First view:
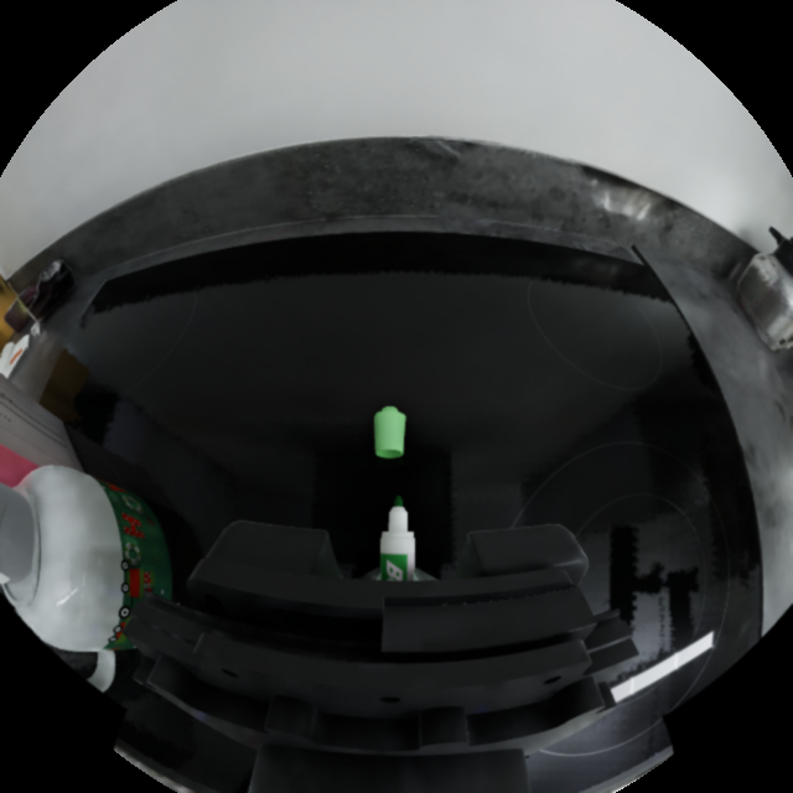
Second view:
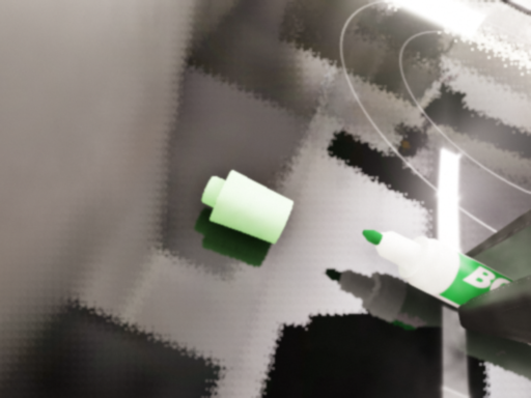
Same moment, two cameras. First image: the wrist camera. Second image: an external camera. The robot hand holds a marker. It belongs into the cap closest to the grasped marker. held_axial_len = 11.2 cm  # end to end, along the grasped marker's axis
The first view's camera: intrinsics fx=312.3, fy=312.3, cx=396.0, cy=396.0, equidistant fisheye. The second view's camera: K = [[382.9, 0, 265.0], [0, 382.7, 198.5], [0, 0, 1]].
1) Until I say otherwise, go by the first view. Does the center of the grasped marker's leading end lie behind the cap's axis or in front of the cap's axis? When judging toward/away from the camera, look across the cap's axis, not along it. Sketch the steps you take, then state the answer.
The first view: leading end at [398, 495], cap at [389, 453]
The second view: leading end at [363, 231], cap at [283, 222]
Let g be the gap along the axis, d the offset away from the first view's camera, and s the offset to the right in the first view
s ≈ 5.3 mm
In the first view it looks 21.9 mm out along the axis: 0.94 g + 0.33 d - 0.01 s = 21.9
In the second view it looks -8.1 mm across the axis (down is positive): 0.61 d - 0.79 s = -8.1
Solving: g = 25.6 mm, d = -6.4 mm
So: In front
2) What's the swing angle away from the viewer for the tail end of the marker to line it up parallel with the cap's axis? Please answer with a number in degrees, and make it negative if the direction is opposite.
-4
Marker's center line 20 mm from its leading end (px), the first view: [398, 533]
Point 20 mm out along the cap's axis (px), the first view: [388, 488]
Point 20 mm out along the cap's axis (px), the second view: [337, 246]
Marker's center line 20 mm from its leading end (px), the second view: [414, 257]
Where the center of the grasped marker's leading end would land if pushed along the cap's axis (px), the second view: [293, 200]
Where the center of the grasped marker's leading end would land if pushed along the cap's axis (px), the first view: [398, 450]
